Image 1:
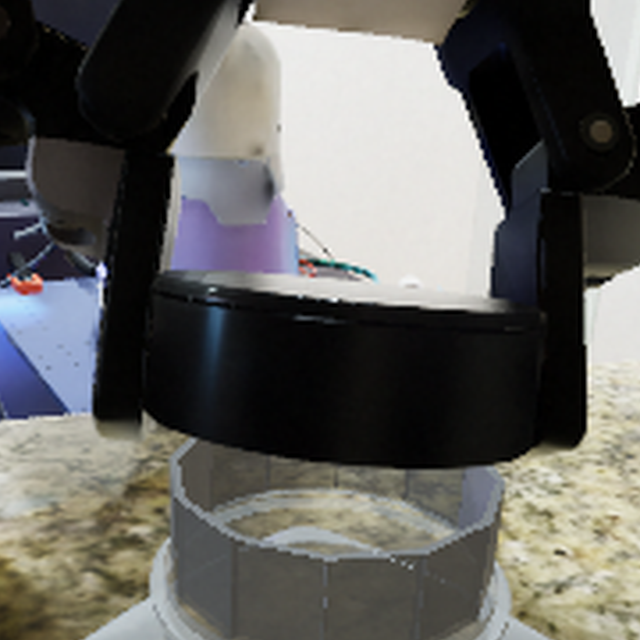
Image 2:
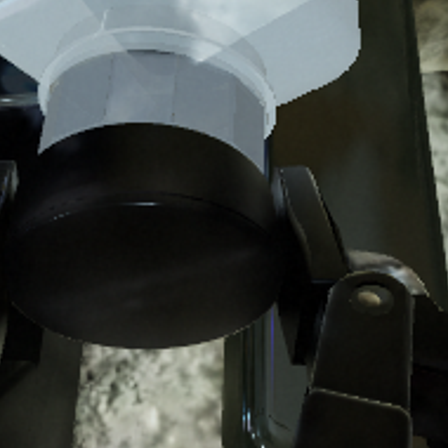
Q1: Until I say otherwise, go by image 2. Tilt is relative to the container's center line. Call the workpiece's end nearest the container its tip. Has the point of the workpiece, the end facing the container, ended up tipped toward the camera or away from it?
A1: Away from it
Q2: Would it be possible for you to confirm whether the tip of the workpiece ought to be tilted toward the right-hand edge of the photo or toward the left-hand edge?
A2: It ought to be tilted toward the right-hand edge.
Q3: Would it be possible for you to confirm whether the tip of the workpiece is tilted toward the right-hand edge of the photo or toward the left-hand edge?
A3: It is tilted toward the left-hand edge.
